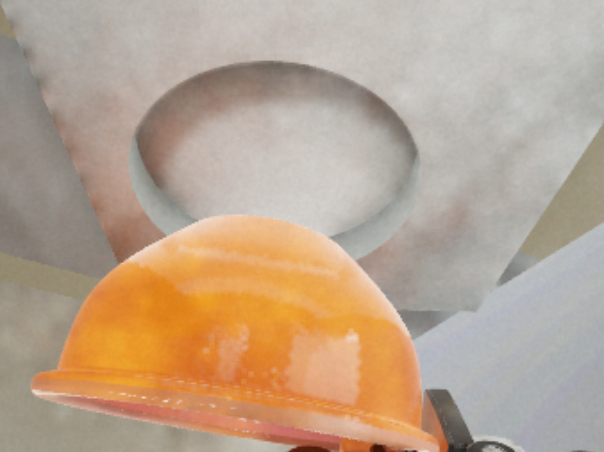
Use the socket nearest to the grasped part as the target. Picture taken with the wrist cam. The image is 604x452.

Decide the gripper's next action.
Tilt the grasped part's rear end 6 degrees right and 15 degrees towards the camera, pivoting on its leading end. Move the grasped part 10.8 mm towards the camera. Then slide it straight in.

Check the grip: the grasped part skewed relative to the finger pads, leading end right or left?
Right
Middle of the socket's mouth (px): (275, 193)
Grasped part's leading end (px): (268, 251)
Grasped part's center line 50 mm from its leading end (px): (240, 420)
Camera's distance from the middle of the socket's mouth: 16.7 cm
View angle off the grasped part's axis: 69 degrees
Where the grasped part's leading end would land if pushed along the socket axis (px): (270, 218)
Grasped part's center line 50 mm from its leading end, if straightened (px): (260, 412)
